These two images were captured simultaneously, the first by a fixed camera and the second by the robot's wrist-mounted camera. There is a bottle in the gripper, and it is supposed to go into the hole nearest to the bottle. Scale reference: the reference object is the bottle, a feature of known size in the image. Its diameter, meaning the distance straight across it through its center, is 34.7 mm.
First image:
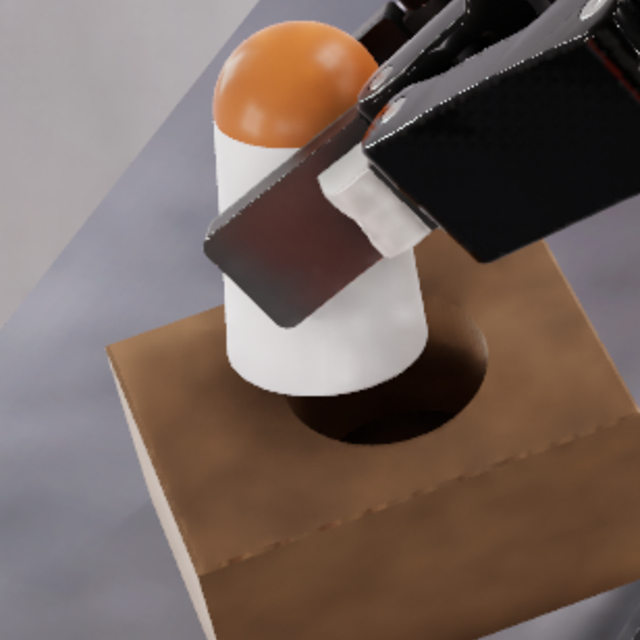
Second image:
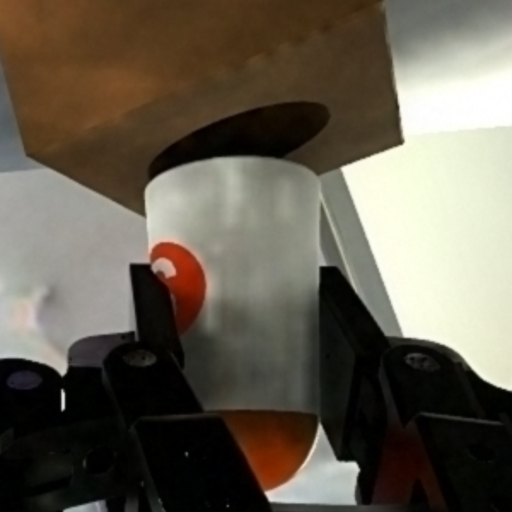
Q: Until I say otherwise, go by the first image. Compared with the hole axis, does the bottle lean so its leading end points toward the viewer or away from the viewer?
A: toward
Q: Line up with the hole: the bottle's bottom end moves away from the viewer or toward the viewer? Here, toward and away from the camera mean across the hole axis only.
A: toward
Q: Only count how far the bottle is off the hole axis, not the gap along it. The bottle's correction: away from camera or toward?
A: Toward the camera.
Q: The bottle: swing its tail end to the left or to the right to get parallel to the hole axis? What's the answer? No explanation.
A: left
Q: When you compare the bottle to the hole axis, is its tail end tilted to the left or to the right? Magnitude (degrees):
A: 6° right
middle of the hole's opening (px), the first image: (384, 366)
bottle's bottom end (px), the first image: (327, 344)
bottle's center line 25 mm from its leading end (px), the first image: (313, 218)
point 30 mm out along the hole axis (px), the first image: (357, 244)
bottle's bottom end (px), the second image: (230, 188)
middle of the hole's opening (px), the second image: (237, 147)
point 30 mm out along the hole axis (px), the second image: (285, 294)
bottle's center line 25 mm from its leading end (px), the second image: (235, 308)
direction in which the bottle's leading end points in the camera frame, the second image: [0.01, -0.97, 0.25]
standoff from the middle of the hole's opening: 5 mm
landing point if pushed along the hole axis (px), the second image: (223, 166)
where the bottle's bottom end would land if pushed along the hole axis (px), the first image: (332, 364)
